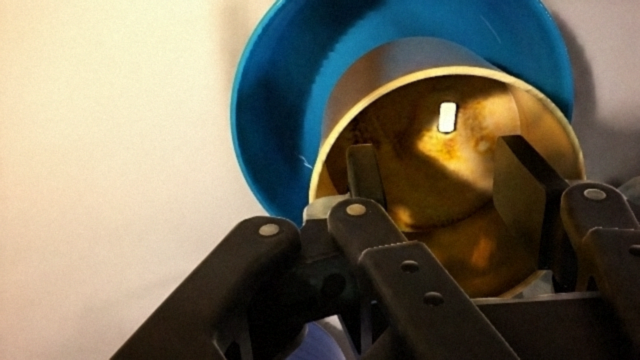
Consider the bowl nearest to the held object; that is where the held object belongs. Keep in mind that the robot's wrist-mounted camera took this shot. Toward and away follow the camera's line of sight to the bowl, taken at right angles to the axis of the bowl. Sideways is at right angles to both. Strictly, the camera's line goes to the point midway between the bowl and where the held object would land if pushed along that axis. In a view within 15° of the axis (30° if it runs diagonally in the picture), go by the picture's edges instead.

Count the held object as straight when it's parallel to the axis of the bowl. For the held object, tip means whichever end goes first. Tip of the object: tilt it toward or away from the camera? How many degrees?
Toward, 2°
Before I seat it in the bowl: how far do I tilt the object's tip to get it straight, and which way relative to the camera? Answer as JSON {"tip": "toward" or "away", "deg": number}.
{"tip": "toward", "deg": 2}
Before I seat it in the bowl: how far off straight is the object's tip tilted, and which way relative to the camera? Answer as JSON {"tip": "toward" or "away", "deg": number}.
{"tip": "away", "deg": 2}
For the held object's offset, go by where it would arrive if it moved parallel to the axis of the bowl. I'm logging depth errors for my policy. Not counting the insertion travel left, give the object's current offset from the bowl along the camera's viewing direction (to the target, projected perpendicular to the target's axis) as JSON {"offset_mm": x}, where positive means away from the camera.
{"offset_mm": 3.2}
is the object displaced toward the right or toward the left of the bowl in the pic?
toward the right
